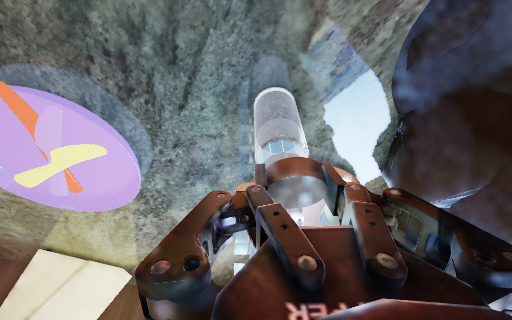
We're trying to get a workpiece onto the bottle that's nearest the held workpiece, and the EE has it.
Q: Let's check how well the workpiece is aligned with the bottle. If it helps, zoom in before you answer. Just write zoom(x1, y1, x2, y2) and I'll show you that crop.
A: zoom(220, 110, 330, 220)
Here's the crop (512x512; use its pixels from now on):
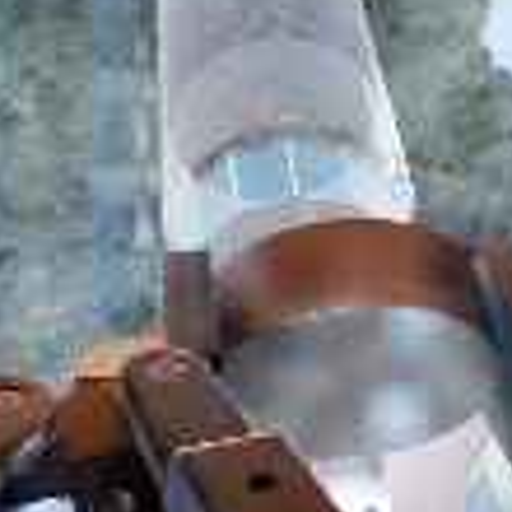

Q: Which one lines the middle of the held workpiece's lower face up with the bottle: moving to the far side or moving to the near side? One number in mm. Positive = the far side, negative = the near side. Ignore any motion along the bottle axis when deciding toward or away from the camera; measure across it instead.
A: 2.0

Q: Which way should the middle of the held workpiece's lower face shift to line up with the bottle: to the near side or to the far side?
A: far side

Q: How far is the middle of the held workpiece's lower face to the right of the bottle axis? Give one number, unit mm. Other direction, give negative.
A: 5.8

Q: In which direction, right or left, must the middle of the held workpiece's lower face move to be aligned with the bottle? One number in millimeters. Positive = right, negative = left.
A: -5.8

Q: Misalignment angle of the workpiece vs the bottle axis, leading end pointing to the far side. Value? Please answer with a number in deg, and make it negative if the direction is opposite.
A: -7

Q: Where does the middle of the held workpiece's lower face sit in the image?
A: [338, 304]

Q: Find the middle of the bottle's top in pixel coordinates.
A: [295, 275]

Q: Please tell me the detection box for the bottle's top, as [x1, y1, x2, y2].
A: [181, 190, 410, 348]

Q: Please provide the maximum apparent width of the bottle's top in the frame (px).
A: 230 px

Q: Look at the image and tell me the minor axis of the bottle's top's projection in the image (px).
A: 156 px

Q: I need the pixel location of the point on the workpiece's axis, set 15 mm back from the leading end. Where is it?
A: [351, 390]

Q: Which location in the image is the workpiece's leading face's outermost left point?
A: [199, 322]

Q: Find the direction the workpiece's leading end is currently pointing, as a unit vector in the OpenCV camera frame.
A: [-0.02, -0.78, 0.63]

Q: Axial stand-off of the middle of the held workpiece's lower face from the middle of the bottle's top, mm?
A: 9.2 mm

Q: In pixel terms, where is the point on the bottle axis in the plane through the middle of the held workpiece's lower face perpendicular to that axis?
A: [301, 318]

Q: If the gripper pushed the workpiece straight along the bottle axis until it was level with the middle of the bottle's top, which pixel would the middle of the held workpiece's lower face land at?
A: [330, 261]
